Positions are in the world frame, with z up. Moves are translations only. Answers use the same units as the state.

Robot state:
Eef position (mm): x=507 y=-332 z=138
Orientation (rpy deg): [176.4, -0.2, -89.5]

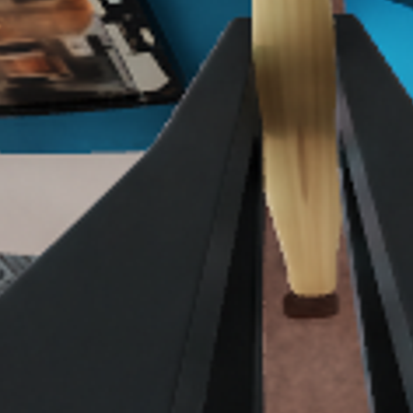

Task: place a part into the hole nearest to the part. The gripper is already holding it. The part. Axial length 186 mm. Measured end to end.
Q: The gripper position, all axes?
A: x=507 y=-332 z=138
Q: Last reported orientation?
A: [176.4, -0.2, -89.5]
